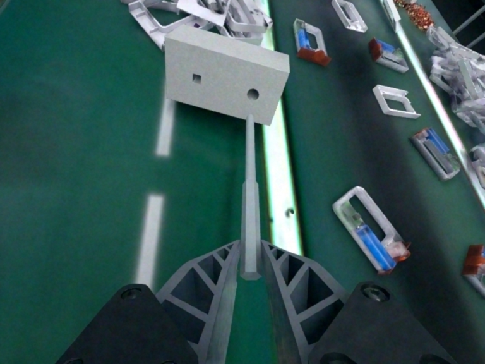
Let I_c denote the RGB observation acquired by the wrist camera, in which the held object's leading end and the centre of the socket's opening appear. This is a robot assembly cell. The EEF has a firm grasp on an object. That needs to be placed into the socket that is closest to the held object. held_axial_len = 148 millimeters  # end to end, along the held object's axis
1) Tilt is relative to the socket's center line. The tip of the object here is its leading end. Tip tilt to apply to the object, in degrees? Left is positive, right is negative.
-6°

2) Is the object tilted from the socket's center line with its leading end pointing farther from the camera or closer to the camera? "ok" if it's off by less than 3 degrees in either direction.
ok

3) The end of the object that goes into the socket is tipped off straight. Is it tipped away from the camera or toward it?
away

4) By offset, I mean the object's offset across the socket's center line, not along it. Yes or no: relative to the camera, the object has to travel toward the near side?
Yes

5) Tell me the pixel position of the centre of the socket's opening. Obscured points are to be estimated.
(253,94)

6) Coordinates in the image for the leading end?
(250,117)

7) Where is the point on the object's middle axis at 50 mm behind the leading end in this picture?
(250,149)

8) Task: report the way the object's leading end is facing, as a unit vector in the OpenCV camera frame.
[0.02, -0.70, 0.72]

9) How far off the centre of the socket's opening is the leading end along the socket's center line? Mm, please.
29 mm

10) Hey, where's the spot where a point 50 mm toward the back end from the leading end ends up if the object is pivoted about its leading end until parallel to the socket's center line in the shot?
(243,149)
